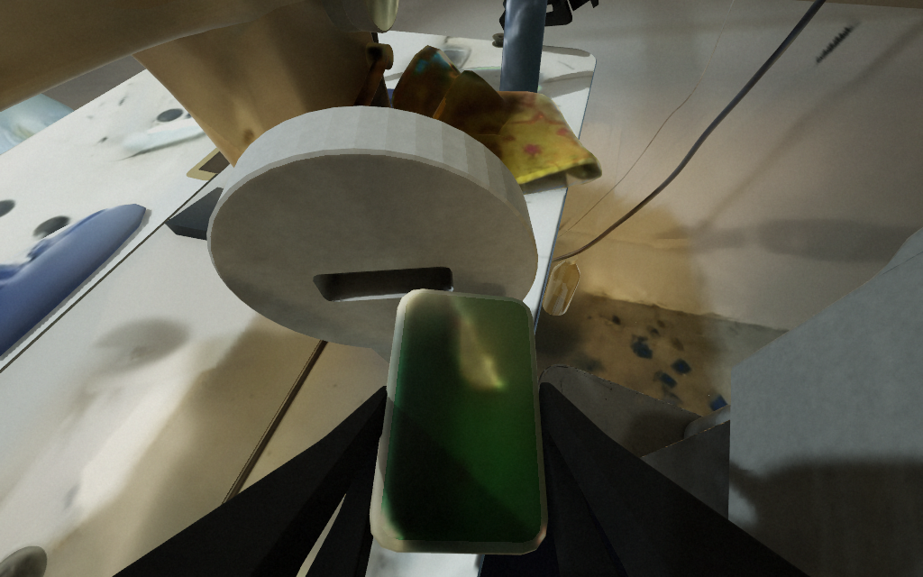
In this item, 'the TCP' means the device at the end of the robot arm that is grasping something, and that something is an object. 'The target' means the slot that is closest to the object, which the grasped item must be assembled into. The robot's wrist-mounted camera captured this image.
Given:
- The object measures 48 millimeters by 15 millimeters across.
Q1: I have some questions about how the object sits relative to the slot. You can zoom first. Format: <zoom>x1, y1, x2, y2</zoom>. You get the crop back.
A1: <zoom>200, 77, 700, 577</zoom>
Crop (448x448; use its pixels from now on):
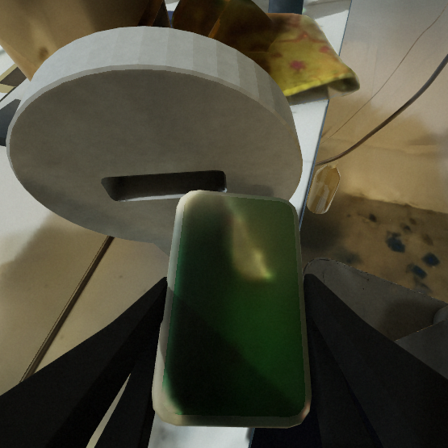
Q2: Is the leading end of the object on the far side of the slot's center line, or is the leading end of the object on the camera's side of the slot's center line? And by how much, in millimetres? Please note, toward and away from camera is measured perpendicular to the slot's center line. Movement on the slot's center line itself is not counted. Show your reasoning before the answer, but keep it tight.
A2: Leading end at (237, 199), slot at (166, 186)
Gap along the axis ≈ 8.6 mm
Pushed straight in, it lands at (236, 182)
Its miss has a component of 3.9 px towards the camera
Scale that way ≈ 1.36 px/mm
Offset = 3.9 / 1.36 = 2.9 mm
So: camera's side, 2.9 mm
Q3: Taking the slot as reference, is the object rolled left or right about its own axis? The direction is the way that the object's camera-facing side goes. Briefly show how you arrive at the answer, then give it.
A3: Across its leading end, its midline runs from (188, 194) to (285, 204)
Matched to the slot, that would run from (188, 198) to (287, 200)
So it's rolled about 10° right
So: right
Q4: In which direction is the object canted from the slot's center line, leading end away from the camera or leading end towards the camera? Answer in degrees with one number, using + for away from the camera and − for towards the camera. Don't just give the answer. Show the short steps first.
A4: Leading end at (237, 199)
50 mm back along its center line: (233, 331)
If it were straight, that would be at (247, 329)
The difference has a component of 3.3 px away from the camera
At about 0.69 px/mm, that's 3.3 / 0.69 = 4.8 mm
Its rear end leans asin(4.8 / 50) = 6° that way, so its leading end points towards the camera
So: -6
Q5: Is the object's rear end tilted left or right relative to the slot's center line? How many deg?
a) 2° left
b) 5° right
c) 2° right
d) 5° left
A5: d
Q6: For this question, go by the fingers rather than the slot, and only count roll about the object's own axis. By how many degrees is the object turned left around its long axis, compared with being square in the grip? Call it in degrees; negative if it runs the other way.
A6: -9
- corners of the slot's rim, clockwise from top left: (97, 177), (225, 169), (227, 194), (113, 202)
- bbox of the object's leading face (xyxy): [187, 186, 290, 211]
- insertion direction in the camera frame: [-0.06, -0.82, 0.57]
